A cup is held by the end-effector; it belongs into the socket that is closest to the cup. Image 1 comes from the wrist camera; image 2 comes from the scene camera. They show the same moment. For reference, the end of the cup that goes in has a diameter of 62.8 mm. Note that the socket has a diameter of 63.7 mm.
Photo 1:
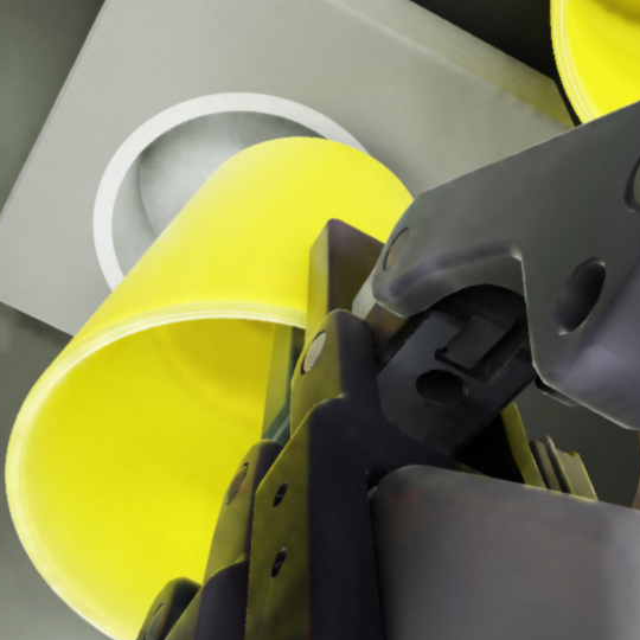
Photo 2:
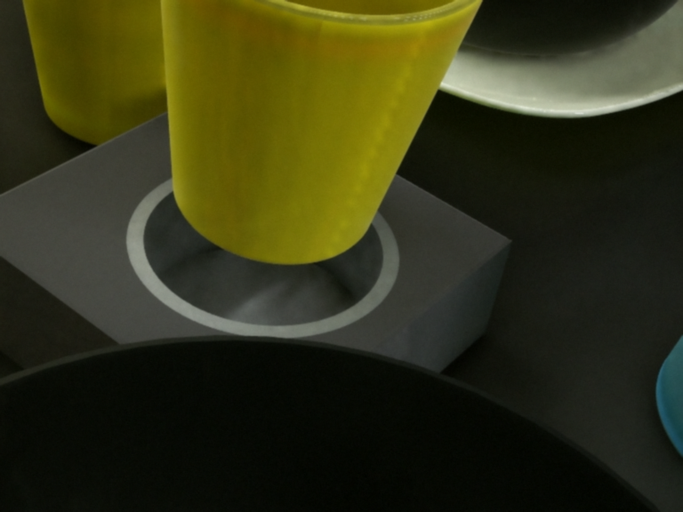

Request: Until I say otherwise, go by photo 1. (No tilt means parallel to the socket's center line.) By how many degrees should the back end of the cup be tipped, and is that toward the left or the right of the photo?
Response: 2°, toward the right.
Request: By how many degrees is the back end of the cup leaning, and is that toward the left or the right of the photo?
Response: 2°, toward the left.
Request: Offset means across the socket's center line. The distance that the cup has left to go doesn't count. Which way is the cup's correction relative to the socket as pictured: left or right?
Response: Left
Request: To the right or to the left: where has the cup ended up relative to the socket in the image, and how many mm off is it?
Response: To the right, 14 mm
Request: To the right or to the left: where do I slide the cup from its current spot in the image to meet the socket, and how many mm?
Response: To the left, 14 mm
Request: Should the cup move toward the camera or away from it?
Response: away
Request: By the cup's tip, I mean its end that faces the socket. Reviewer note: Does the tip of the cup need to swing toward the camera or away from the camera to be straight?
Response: The tip needs to swing 4° away from the camera.
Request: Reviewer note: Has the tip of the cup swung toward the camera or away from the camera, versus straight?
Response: The tip has swung 4° toward the camera.
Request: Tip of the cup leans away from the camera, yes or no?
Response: No
